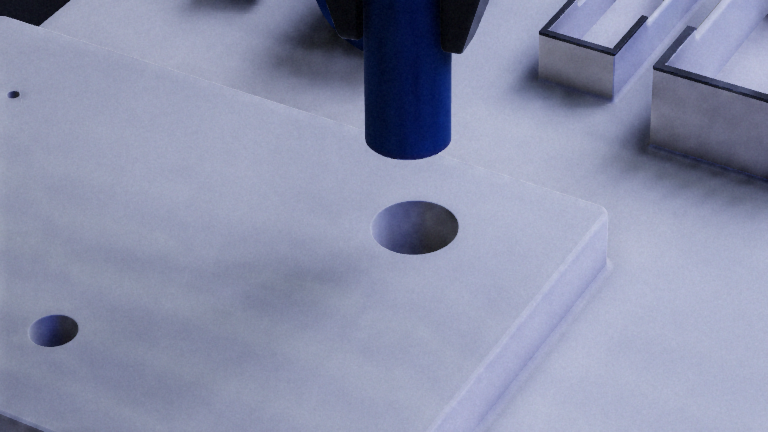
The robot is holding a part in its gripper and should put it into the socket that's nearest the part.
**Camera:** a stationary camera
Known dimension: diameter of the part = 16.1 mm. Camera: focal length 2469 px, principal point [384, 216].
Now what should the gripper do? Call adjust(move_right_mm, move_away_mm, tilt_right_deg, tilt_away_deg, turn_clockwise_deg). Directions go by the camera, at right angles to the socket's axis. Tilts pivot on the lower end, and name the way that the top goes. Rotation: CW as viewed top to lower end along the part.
adjust(0.8, 3.0, -1, -6, 0)
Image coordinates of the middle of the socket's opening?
[414, 226]
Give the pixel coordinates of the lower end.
[408, 140]
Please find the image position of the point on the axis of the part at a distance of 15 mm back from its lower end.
[407, 69]
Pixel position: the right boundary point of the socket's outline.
[458, 225]
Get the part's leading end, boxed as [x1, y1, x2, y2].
[365, 119, 451, 161]
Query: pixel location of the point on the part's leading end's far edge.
[407, 118]
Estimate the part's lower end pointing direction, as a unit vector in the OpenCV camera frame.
[0.01, 0.85, 0.52]
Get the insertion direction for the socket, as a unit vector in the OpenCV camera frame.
[0.03, 0.79, 0.61]
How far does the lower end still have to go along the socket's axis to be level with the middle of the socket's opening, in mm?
23.0 mm
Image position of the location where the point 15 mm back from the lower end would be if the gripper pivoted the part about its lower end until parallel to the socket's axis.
[406, 73]
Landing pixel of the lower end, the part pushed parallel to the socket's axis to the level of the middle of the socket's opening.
[410, 236]
